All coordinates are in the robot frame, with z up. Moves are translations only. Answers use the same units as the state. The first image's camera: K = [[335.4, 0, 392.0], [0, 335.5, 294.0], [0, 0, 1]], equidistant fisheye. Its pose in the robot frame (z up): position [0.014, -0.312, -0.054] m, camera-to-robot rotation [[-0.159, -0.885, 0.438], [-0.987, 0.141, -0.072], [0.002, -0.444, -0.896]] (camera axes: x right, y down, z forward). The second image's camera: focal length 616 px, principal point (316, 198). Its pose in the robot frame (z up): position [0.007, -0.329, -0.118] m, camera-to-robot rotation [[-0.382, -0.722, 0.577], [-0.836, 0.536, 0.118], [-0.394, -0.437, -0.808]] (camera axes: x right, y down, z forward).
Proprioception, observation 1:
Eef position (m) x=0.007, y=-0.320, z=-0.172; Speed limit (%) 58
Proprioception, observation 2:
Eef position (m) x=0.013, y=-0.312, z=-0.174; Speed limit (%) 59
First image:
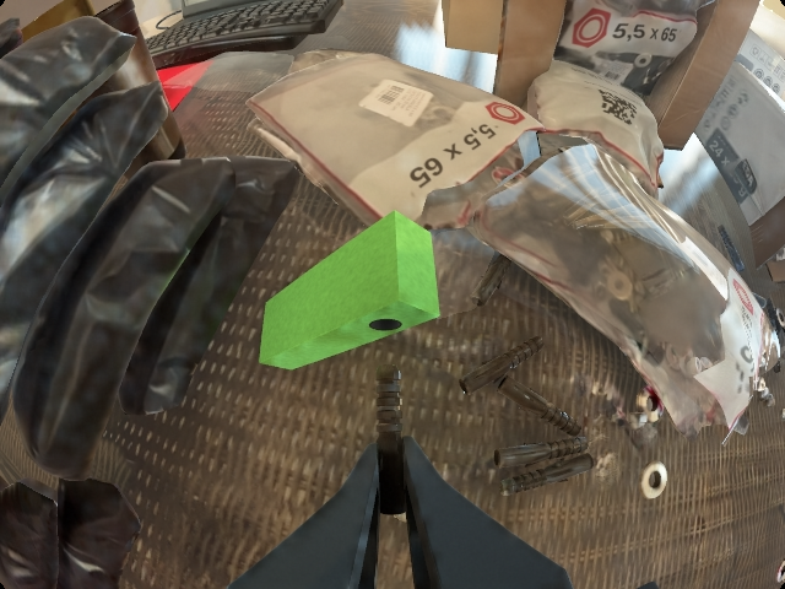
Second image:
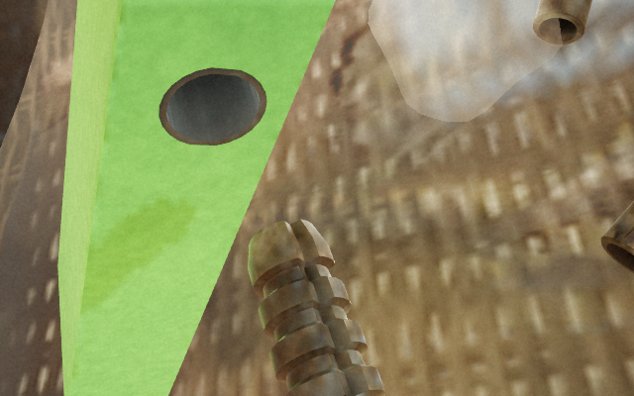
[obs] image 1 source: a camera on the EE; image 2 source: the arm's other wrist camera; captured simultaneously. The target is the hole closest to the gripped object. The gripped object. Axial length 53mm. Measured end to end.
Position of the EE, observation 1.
x=0.007, y=-0.320, z=-0.172

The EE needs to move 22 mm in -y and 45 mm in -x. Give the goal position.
x=-0.032, y=-0.334, z=-0.174

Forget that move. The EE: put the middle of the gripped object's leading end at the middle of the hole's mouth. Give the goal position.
x=0.025, y=-0.313, z=-0.165
